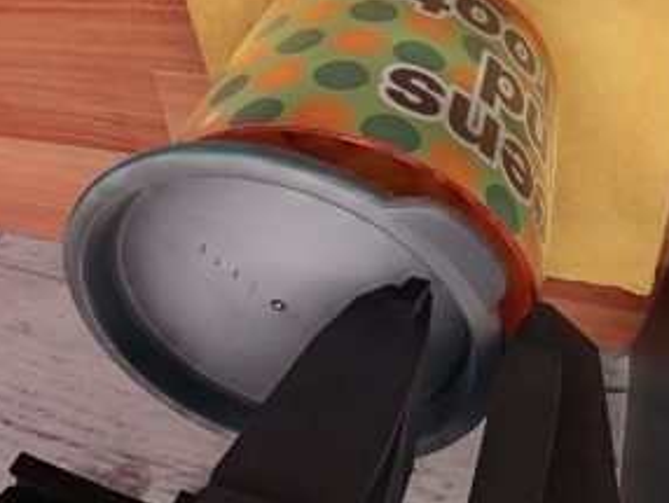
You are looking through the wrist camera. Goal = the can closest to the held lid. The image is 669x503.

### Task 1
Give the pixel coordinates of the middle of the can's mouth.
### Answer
(328, 293)
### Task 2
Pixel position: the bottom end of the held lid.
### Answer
(282, 309)
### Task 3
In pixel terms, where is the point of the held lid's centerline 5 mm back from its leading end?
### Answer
(272, 334)
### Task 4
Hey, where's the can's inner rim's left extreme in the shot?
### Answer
(143, 219)
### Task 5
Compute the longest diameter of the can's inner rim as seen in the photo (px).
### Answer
403 px
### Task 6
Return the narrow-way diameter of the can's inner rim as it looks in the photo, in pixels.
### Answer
245 px
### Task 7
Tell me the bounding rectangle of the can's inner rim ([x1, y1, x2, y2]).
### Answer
[143, 132, 531, 400]
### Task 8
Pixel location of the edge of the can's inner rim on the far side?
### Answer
(290, 380)
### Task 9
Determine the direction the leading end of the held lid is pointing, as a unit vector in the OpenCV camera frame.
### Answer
[0.23, -0.67, 0.71]
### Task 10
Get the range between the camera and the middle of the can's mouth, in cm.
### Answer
10.7 cm
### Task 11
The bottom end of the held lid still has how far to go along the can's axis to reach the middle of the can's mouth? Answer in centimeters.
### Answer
0.57 cm
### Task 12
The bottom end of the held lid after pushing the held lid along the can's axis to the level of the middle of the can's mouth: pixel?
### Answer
(294, 280)
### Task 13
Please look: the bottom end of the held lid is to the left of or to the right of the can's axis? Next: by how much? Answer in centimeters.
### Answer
Left, 0.54 cm
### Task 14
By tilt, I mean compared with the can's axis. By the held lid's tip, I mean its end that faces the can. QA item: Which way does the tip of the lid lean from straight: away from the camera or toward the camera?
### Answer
The tip leans 5.0° away from the camera.
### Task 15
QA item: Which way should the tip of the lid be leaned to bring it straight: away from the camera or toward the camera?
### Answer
The tip should be leaned 5.0° toward the camera.
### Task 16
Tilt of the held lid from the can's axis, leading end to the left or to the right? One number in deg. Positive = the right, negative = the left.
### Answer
-0.1
